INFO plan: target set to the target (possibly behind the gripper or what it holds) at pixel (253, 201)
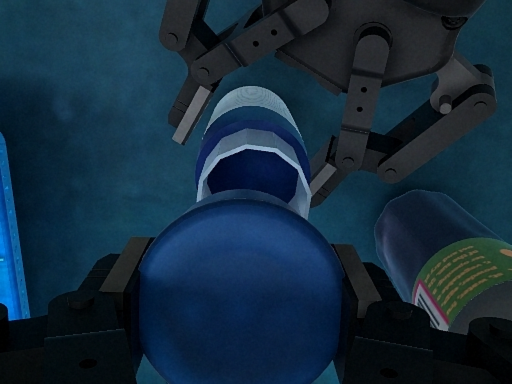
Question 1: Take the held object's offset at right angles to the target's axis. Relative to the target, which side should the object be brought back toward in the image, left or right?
Right

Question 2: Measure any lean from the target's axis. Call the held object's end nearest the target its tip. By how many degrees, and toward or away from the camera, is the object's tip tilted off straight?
7 degrees, away from the camera.

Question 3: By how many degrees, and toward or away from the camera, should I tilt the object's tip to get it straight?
7 degrees, toward the camera.

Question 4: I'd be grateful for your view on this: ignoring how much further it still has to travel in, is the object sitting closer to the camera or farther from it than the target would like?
farther

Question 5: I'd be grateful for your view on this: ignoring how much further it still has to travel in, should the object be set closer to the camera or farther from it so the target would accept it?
closer
